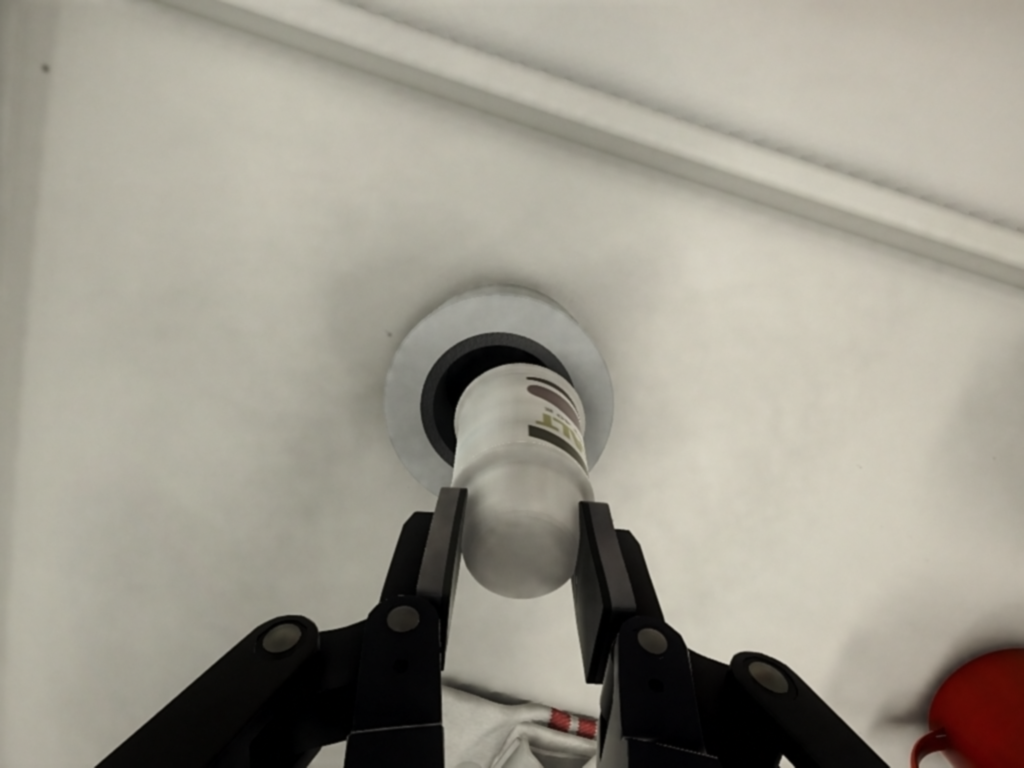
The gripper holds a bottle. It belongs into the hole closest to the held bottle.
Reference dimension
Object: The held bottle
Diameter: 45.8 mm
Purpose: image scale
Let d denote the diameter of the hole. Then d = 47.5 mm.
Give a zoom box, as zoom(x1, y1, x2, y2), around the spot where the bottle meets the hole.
zoom(350, 290, 680, 620)
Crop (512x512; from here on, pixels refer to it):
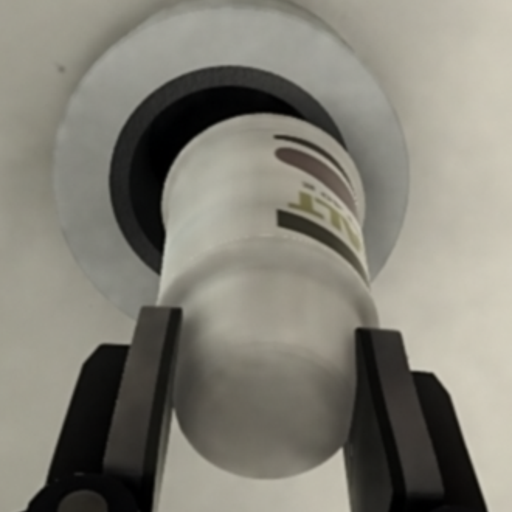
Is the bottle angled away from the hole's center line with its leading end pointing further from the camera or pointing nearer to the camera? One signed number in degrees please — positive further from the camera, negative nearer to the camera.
-10
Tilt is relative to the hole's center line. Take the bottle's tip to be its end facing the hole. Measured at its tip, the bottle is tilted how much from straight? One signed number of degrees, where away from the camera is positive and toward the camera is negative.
-10°
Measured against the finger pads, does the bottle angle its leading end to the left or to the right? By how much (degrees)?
0°
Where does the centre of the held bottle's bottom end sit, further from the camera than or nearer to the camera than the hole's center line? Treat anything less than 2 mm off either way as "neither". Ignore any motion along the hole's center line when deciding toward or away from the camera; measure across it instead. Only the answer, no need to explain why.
further
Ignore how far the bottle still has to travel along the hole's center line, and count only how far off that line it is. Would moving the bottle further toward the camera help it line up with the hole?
Yes
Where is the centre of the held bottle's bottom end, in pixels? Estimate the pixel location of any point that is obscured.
[263, 206]
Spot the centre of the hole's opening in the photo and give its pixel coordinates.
[230, 186]
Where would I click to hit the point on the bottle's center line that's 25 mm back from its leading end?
[264, 264]
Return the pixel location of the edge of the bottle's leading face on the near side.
[266, 112]
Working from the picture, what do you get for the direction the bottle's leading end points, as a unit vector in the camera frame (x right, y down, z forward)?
[0.00, -0.41, 0.91]
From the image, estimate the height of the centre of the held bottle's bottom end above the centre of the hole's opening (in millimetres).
5
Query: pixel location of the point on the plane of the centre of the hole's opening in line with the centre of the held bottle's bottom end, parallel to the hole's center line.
[263, 199]
